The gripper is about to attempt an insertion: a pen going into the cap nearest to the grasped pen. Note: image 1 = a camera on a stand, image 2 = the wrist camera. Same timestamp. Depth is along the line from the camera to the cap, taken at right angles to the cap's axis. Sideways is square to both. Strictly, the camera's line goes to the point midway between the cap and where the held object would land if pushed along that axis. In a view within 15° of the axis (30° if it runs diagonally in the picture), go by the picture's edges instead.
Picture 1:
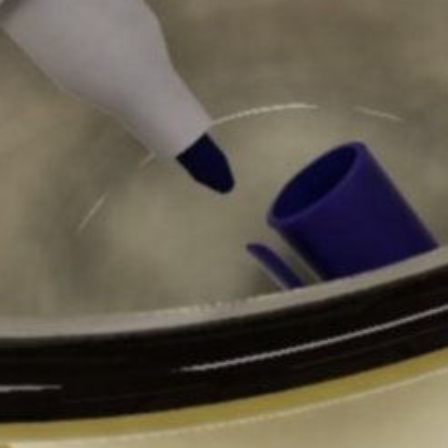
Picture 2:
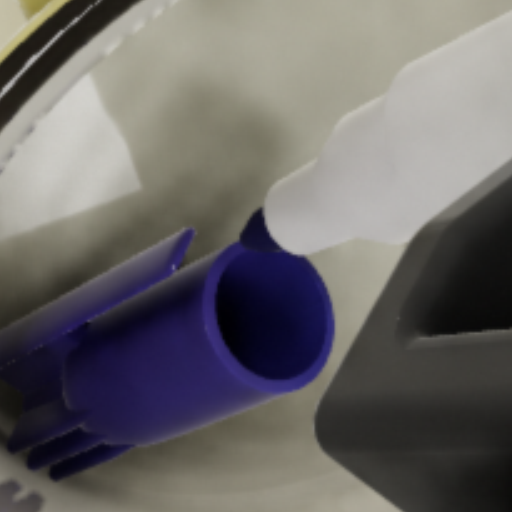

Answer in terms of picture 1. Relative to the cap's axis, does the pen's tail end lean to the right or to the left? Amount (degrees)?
0 deg

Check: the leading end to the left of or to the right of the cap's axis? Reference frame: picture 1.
left

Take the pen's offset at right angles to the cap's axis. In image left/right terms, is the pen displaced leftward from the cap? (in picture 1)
Yes

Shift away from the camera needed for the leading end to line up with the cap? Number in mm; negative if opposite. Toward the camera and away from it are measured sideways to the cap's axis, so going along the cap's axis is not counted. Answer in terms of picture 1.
3

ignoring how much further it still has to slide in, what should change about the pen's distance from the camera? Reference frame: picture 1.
make it farther
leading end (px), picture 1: [230, 191]
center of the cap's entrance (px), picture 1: [313, 181]
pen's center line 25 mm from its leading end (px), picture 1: [72, 10]
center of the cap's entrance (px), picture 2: [272, 313]
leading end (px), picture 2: [245, 241]
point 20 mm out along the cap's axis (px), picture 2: [406, 252]
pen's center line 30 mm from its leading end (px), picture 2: [464, 136]
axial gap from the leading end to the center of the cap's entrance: 7 mm
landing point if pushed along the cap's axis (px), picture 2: [202, 262]
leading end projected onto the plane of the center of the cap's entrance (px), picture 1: [267, 232]

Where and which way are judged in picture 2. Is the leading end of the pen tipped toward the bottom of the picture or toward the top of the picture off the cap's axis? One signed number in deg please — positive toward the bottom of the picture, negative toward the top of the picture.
0
